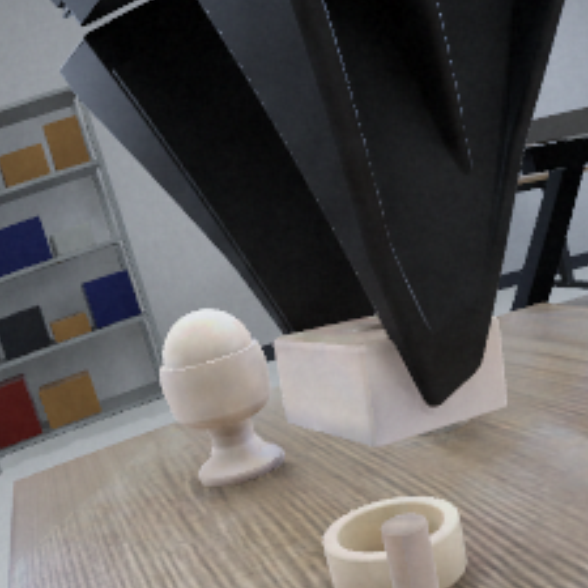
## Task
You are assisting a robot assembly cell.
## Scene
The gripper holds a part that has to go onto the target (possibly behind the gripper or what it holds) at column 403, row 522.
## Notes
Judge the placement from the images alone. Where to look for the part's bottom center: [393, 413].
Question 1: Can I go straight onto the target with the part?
No. Tilt the part's top 5.3° left and 2.6° towards the camera, pivoting on its bottom. Shift the part 0.24 cm left and 0.07 cm towards the camera. Then push it straight on.
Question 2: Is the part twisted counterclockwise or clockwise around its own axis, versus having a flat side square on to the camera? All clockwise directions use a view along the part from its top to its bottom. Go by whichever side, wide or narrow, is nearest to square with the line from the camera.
counterclockwise
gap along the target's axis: 2.05 cm
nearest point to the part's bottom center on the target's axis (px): [380, 418]
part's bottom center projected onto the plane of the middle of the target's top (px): [415, 518]
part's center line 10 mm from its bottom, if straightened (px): [380, 359]
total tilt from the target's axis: 5.9°
